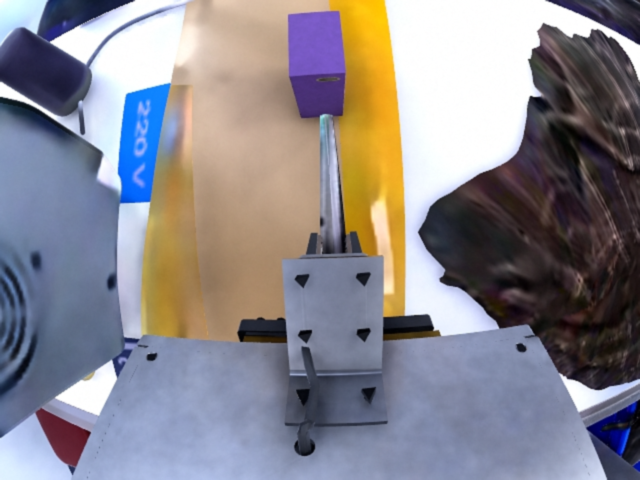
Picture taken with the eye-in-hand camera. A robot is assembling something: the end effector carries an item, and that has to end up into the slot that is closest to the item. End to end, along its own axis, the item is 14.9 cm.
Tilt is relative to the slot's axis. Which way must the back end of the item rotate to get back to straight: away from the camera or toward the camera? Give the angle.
Toward the camera, 5°
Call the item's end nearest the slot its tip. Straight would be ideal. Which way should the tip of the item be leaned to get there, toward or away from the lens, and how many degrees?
Away from the lens, 5°
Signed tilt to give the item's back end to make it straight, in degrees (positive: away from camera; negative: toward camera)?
-5°
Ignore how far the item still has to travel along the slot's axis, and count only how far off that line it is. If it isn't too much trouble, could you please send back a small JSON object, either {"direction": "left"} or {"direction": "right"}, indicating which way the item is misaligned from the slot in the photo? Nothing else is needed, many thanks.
{"direction": "left"}
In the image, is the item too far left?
Yes
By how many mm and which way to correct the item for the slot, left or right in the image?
3 mm right
